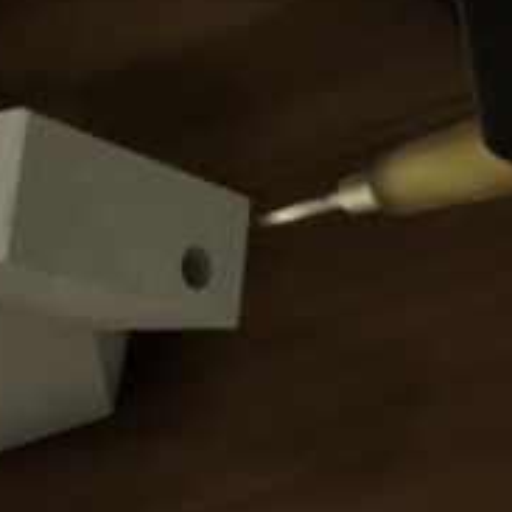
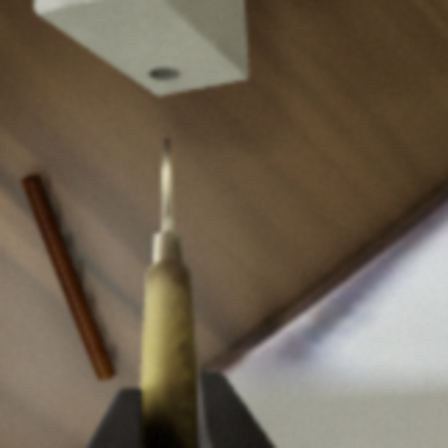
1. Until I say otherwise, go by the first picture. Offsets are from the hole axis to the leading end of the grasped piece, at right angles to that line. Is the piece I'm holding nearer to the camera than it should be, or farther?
It's nearer than it should be.
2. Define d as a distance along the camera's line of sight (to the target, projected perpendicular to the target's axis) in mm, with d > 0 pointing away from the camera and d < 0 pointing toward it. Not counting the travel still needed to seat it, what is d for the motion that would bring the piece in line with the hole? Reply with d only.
5
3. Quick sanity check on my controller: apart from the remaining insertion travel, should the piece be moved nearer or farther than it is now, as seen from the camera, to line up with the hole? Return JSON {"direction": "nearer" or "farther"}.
{"direction": "farther"}
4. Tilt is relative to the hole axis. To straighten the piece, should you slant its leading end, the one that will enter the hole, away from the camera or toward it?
toward
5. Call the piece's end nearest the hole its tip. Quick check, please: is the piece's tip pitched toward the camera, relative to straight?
No
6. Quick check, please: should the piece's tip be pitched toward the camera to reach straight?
Yes
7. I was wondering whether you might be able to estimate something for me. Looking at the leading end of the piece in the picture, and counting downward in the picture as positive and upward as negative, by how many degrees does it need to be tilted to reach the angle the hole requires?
-7°
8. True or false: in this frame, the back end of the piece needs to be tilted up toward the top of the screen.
False
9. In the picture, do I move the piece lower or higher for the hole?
Move it lower in the picture.
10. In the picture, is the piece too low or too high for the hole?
It's too high in the picture.
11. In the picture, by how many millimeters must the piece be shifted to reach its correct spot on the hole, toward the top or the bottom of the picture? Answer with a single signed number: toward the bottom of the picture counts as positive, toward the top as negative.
+5 mm
